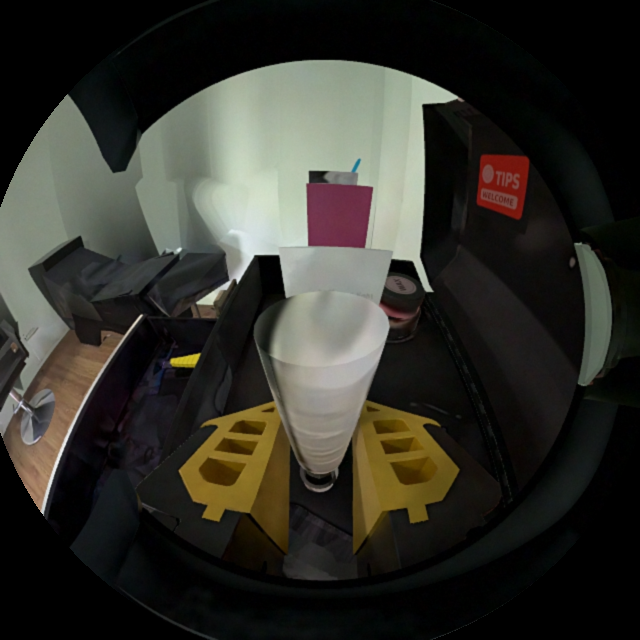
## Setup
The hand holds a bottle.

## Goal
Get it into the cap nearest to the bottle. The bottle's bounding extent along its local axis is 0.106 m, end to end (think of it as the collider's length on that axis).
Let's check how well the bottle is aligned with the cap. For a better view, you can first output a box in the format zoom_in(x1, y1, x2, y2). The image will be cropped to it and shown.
zoom_in(280, 400, 380, 500)
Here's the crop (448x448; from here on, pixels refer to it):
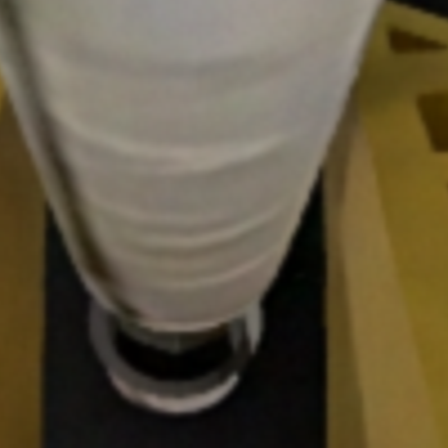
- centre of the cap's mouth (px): (174, 319)
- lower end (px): (174, 293)
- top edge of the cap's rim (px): (175, 257)
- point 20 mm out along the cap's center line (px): (177, 283)
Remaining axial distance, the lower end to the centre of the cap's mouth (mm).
Can't tell exactly from nearly end-on: roughly 4 to 20 mm. A side view would help.
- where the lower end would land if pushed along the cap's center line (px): (174, 307)
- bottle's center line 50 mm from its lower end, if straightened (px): (183, 157)
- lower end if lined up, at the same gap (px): (175, 305)
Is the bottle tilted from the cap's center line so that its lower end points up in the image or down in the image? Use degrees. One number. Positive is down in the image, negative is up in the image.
3
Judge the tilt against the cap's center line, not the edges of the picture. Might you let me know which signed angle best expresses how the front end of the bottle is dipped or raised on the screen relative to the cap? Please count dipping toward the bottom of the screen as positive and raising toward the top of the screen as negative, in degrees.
+3°
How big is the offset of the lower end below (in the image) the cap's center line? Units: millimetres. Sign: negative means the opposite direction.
-2
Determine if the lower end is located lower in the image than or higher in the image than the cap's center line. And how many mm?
higher, 2 mm
